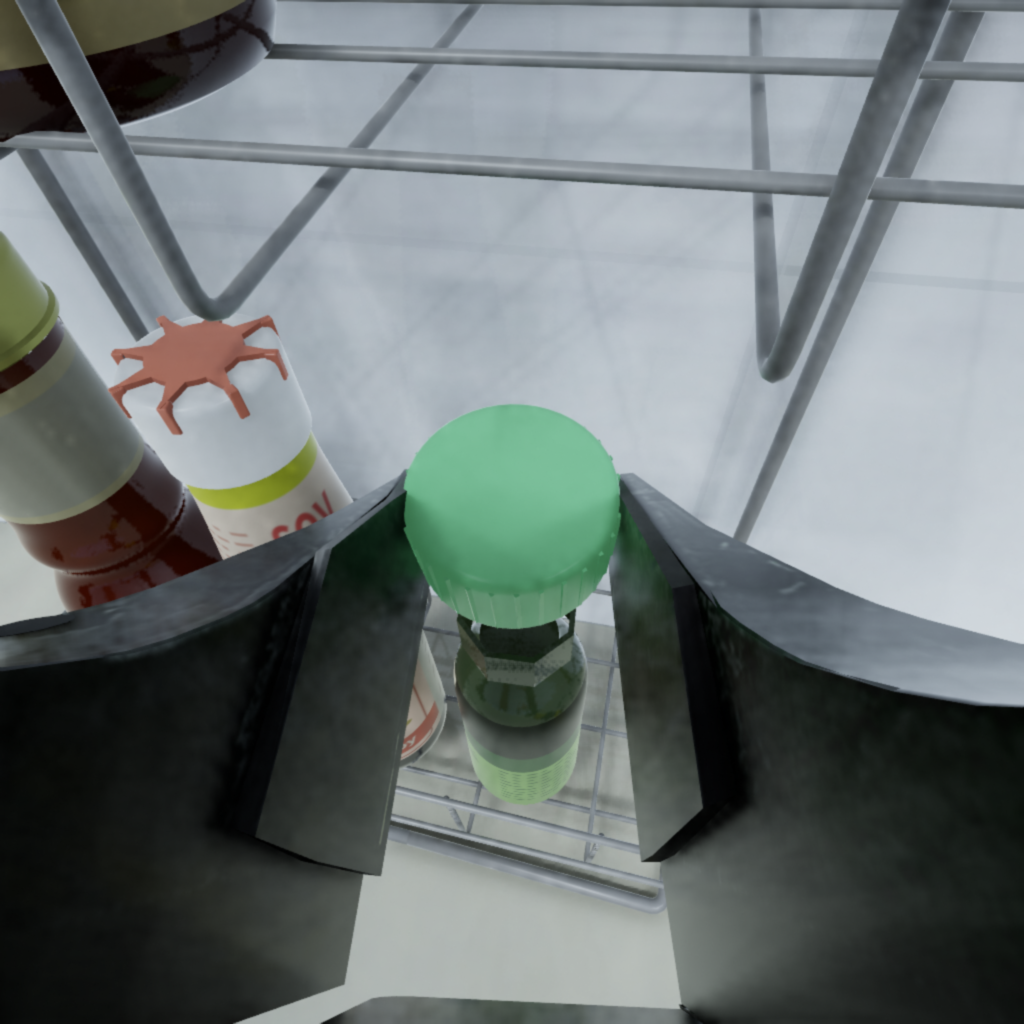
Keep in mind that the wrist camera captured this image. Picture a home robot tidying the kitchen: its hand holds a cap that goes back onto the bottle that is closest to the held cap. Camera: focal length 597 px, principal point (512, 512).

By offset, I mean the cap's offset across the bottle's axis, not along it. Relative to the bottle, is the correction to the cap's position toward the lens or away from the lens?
Away from the lens

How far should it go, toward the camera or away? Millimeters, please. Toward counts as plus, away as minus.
-8 mm

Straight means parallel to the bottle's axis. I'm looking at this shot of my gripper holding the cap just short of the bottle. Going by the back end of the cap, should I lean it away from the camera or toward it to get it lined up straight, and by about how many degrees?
Away from the camera, 9°

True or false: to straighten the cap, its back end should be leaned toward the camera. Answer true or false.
false

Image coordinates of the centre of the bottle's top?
(518, 605)

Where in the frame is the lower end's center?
(514, 535)

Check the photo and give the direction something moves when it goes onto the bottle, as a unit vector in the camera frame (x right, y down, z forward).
[0.04, 0.61, 0.79]

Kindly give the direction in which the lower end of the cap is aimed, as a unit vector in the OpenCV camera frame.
[0.04, 0.48, 0.87]

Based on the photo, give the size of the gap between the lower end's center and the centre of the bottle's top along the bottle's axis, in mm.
41

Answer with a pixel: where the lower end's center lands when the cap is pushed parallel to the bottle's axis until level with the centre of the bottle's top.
(520, 635)

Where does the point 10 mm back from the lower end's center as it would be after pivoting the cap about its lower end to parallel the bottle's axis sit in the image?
(512, 502)

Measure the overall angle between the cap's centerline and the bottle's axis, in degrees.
9

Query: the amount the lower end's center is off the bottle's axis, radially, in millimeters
8
